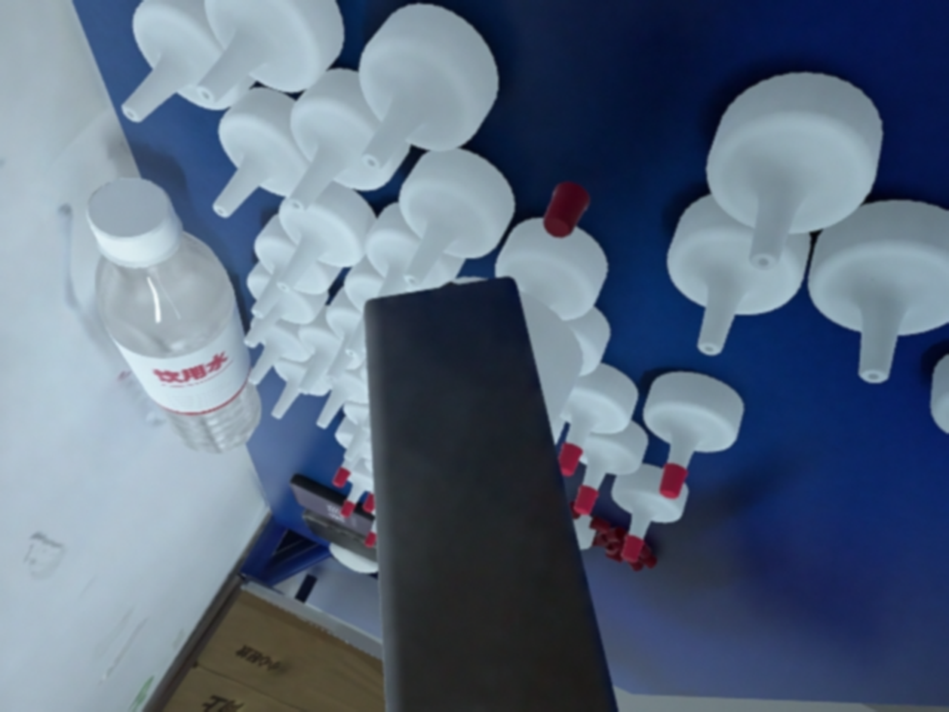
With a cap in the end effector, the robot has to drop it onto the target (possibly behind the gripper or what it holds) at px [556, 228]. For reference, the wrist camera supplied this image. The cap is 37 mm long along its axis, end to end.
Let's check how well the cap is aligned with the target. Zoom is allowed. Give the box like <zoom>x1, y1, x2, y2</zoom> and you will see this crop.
<zoom>370, 140, 620, 390</zoom>
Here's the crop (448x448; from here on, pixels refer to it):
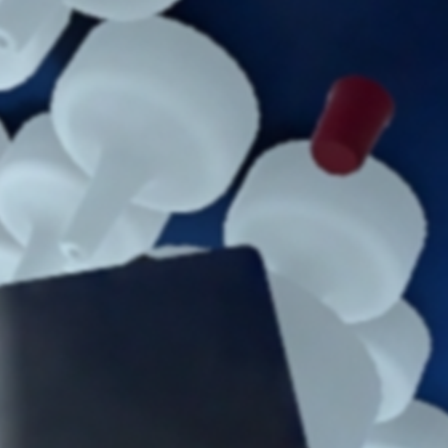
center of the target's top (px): (334, 158)
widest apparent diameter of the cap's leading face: 296 px
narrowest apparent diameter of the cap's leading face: 148 px
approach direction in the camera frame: [0.39, -0.79, 0.47]
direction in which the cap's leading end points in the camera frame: [0.44, -0.78, 0.45]
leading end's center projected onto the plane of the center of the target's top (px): (325, 178)
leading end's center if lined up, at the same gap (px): (251, 329)
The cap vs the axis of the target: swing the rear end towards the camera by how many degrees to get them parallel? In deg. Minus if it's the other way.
1
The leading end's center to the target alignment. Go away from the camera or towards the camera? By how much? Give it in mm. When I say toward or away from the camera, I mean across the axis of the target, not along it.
towards, 4.0 mm
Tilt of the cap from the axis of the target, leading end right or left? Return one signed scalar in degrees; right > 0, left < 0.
3
